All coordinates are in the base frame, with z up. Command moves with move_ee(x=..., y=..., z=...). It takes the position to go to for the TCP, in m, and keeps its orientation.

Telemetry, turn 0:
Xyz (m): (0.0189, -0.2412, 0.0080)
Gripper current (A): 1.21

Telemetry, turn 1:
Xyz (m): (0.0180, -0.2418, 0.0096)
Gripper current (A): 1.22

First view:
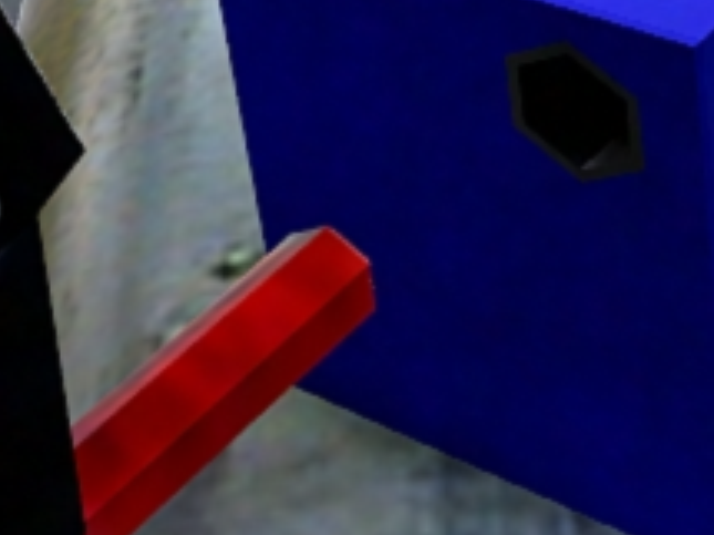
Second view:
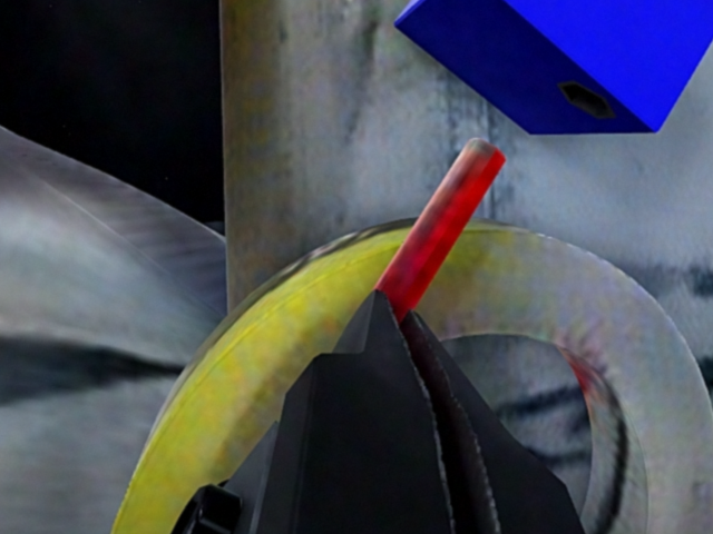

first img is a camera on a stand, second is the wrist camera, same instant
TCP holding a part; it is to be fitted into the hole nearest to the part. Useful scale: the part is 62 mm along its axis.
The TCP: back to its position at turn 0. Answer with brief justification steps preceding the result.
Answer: Now at (0.0180, -0.2418, 0.0096)
Move by (0.0009, 0.0006, -0.0016)
x: 0.0180 + 0.0009 = 0.0189
y: -0.2418 + 0.0006 = -0.2412
z: 0.0096 - 0.0016 = 0.0080
Answer: move_ee(x=0.0189, y=-0.2412, z=0.0080)
